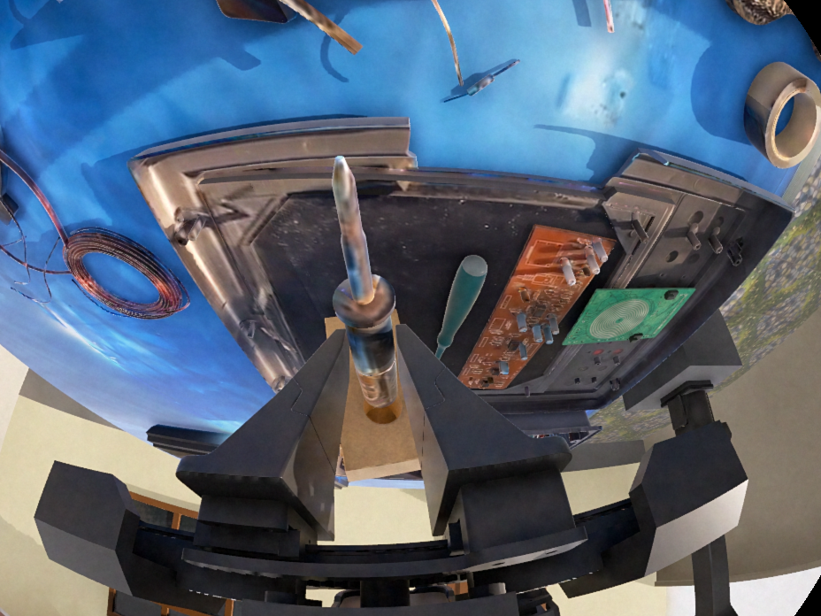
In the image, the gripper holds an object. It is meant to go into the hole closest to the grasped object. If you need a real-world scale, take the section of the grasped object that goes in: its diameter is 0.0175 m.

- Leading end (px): (380, 392)
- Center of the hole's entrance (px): (382, 405)
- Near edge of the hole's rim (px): (380, 424)
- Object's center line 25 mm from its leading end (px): (377, 372)
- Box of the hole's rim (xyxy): [363, 387, 402, 424]
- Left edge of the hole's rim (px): (363, 403)
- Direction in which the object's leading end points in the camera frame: [0.08, 0.56, 0.83]
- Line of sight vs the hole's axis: 20 degrees
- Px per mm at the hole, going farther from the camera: 1.7
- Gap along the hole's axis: 19.1 mm
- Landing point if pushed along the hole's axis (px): (379, 405)
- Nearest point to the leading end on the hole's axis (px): (384, 392)
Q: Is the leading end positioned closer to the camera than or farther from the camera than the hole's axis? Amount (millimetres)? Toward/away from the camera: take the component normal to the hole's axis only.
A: 0.4 mm closer
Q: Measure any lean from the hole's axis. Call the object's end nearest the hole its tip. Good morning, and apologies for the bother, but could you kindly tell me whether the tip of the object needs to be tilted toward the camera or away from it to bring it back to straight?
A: Toward
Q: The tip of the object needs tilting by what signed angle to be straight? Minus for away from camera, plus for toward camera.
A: +2°
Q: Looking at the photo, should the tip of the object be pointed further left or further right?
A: It should be pointed further left.
